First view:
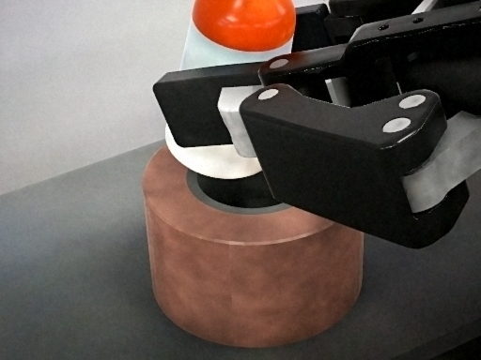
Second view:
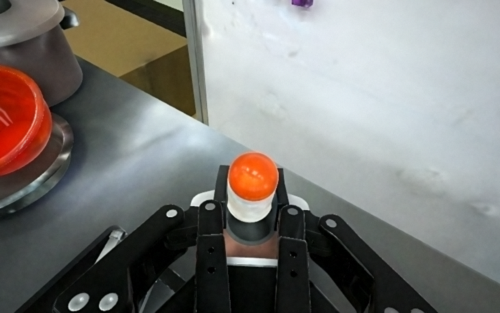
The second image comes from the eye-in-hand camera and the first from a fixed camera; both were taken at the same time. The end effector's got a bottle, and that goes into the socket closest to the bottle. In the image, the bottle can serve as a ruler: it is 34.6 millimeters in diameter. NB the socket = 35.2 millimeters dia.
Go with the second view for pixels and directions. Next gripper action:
Tilt the bottle's top 13° away from the camera, pivoting on its lower end. Shift the bottle 3.4 mm right and 9.7 mm toward the camera. Then slide it straight in.

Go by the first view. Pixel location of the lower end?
(220, 143)

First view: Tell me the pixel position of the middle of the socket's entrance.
(253, 174)

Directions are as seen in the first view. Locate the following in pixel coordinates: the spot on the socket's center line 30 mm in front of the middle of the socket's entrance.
(250, 91)

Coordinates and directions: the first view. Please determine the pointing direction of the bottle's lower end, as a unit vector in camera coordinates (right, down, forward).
[-0.15, 0.73, 0.67]

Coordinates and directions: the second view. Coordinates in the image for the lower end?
(249, 199)

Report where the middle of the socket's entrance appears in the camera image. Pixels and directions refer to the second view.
(250, 218)

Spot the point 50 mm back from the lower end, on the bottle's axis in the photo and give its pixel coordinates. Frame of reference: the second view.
(253, 174)

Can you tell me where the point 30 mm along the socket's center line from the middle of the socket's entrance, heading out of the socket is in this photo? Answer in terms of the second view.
(254, 198)

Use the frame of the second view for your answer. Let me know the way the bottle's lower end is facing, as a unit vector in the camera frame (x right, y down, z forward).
[-0.05, 0.45, 0.89]

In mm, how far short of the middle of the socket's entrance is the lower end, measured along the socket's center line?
9.8 mm

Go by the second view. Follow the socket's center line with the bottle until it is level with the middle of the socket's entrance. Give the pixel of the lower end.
(248, 206)

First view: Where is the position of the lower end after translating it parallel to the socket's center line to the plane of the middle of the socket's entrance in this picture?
(221, 170)

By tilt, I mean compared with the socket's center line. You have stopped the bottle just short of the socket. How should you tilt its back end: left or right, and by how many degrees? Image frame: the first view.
Left, 11°

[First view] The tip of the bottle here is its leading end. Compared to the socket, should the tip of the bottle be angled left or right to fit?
Right.
